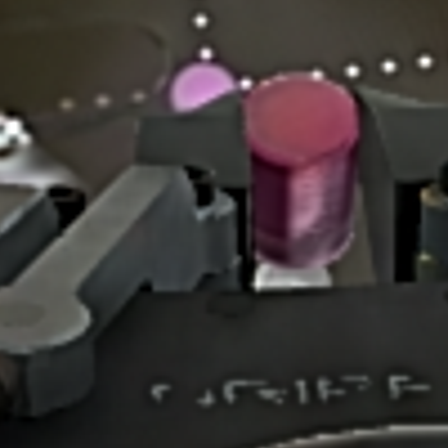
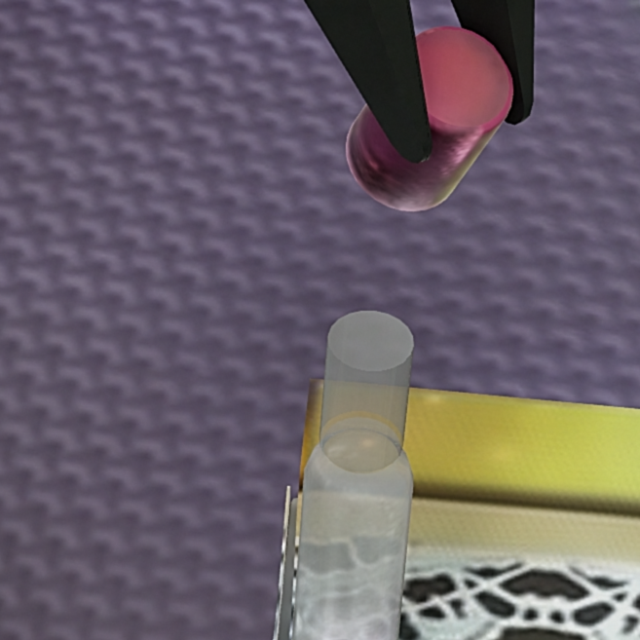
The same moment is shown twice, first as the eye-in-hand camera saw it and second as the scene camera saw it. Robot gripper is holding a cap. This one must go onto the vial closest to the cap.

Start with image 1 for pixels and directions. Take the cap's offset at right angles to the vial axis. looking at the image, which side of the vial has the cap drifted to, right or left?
left
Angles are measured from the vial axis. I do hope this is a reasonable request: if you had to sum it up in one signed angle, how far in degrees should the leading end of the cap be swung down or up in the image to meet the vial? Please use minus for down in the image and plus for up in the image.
+24°
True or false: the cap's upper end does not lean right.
true
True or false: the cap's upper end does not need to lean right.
false
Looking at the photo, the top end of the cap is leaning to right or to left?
left
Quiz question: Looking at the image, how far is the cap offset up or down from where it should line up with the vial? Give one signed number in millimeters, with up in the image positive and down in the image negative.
+0.9 mm
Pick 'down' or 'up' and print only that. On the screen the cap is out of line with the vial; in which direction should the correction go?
down
